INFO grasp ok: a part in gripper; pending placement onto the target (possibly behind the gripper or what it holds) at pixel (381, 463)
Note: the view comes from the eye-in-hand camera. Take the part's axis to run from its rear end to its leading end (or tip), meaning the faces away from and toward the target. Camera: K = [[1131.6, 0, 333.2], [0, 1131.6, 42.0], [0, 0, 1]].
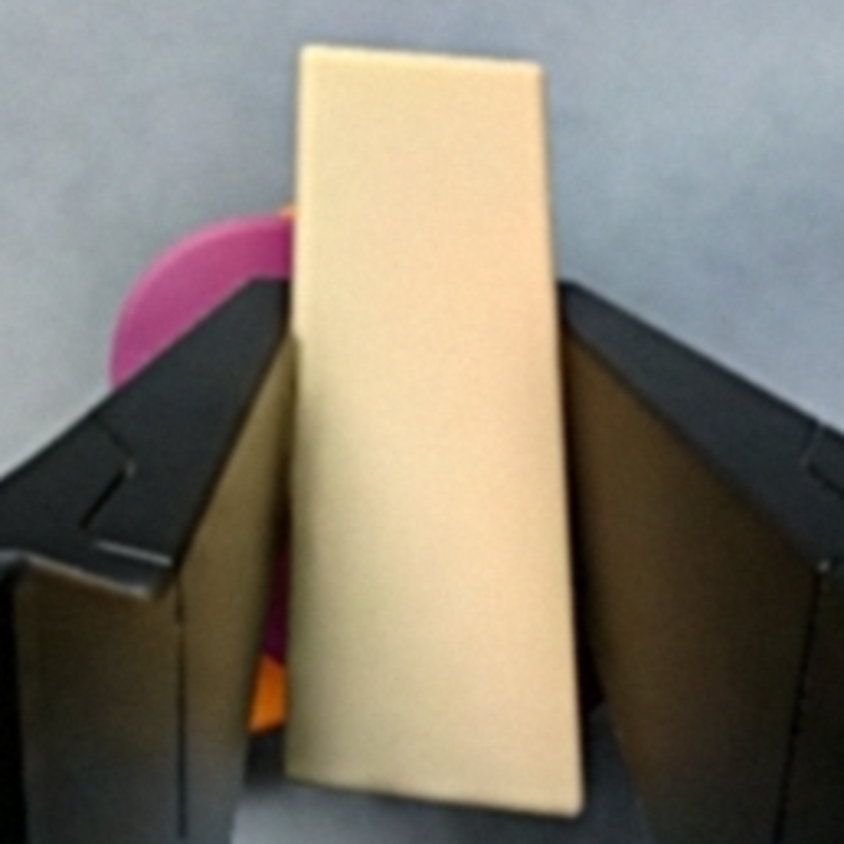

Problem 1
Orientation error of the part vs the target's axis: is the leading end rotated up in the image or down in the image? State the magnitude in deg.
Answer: 1° down
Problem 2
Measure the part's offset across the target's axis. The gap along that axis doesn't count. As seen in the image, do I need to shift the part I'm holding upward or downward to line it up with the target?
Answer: downward
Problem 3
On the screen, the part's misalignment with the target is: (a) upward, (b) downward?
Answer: (a) upward
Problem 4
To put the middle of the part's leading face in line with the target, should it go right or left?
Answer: Left
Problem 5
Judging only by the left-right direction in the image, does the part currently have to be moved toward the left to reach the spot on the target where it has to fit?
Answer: Yes
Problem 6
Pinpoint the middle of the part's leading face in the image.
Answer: x=404, y=393
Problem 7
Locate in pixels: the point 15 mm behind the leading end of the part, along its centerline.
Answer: x=421, y=397
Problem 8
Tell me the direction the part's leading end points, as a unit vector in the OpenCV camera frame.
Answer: [-0.04, 0.27, 0.96]
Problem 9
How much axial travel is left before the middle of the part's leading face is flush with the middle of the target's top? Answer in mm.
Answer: Can't tell exactly when looking along the axis: roughly 0 to 9 mm. A side view would help.
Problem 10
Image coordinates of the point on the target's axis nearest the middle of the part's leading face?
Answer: x=382, y=465
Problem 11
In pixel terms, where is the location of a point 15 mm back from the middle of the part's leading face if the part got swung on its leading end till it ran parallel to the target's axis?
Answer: x=424, y=399
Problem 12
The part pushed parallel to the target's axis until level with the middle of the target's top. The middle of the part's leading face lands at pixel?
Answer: x=403, y=392
